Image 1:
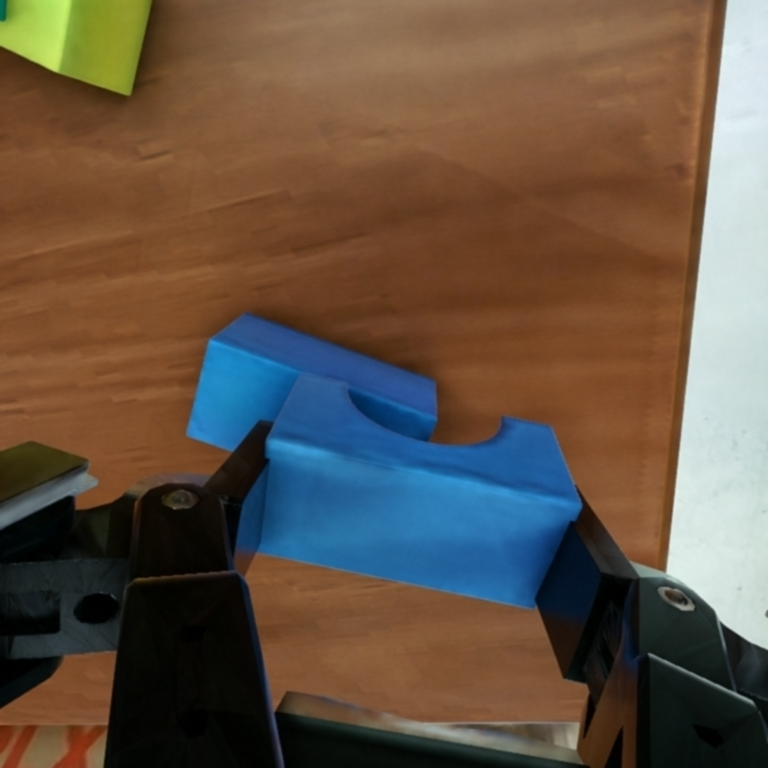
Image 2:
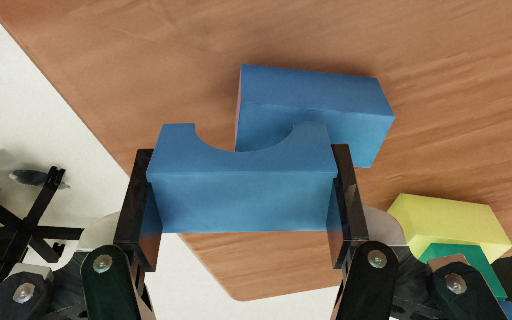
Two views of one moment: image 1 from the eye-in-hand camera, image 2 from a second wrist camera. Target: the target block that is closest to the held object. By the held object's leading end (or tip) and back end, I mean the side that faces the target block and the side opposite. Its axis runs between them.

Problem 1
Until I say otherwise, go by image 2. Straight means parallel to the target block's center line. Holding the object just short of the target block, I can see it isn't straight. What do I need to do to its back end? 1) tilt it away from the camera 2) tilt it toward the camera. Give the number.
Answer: 1
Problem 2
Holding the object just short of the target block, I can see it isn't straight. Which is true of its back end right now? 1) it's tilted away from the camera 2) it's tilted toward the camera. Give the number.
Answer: 2
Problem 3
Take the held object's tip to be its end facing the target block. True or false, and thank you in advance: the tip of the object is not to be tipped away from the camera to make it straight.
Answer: True
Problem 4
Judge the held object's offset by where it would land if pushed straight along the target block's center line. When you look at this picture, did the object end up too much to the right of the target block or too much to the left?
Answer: left
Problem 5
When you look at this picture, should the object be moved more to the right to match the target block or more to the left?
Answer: right
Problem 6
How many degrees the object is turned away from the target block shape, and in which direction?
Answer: 8.2° counterclockwise
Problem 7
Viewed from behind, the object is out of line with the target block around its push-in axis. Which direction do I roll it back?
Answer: Clockwise
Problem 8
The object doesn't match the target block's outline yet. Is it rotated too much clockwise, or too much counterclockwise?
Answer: It's rotated too much counterclockwise.
